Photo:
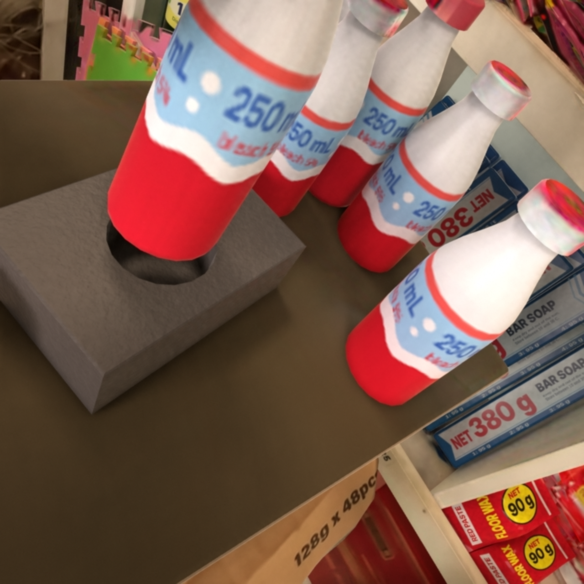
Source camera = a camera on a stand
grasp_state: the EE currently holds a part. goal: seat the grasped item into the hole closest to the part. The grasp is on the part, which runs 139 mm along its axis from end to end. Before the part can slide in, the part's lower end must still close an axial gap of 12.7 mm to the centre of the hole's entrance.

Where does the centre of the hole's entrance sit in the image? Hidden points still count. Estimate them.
(164, 238)
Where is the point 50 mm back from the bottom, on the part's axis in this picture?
(214, 121)
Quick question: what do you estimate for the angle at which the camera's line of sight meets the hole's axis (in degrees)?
39.5 degrees
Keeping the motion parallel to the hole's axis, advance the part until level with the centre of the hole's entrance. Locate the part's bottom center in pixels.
(156, 240)
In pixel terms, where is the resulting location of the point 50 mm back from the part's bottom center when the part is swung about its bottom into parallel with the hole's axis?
(193, 126)
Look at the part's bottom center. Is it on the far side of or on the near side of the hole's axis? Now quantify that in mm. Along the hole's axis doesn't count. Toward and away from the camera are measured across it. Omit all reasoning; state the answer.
near side, 2.5 mm
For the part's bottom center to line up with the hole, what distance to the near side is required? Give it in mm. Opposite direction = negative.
-2.5
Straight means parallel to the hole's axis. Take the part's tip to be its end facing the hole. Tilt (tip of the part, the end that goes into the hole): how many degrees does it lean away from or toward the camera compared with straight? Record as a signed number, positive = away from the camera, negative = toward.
-9.9°
